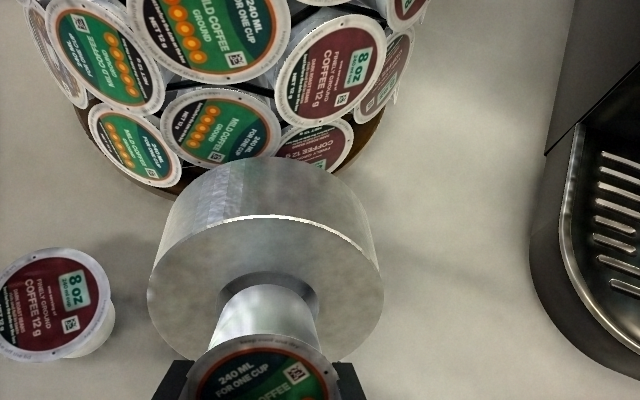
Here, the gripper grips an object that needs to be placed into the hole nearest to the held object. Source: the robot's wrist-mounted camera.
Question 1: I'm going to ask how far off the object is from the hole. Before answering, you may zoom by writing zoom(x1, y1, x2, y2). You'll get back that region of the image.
zoom(170, 190, 380, 400)
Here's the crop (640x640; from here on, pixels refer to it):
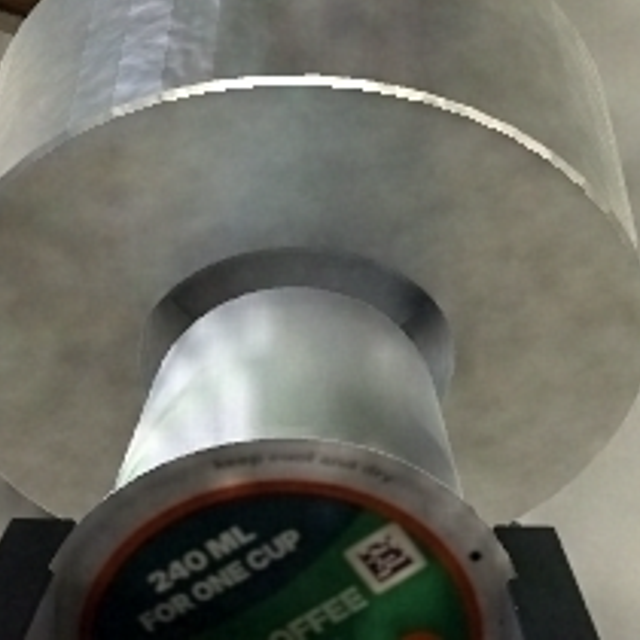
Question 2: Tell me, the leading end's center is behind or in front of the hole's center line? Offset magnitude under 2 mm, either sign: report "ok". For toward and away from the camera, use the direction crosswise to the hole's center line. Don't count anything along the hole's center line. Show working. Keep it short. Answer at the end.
Leading end at (294, 403), hole at (297, 362)
Gap along the axis ≈ 6.3 mm
Pushed straight in, it lands at (296, 366)
Its miss has a component of 4.1 px away from the viewer
Scale that way ≈ 5.21 px/mm
Offset = 4.1 / 5.21 = 0.8 mm
So: ok
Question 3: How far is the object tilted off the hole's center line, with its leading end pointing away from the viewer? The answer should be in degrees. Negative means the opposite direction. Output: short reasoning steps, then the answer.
If it were straight, the object would be seen about 49° from end-on
It's seen about 33° from end-on
Its back end leans 49 - 33 = 16° toward the viewer, so its leading end points away from the viewer
So: 16
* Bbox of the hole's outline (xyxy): [138, 247, 455, 464]
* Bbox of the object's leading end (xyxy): [156, 282, 431, 517]
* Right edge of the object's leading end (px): (431, 405)
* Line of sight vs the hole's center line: 48 degrees
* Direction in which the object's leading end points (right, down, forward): [-0.07, -0.34, 0.94]
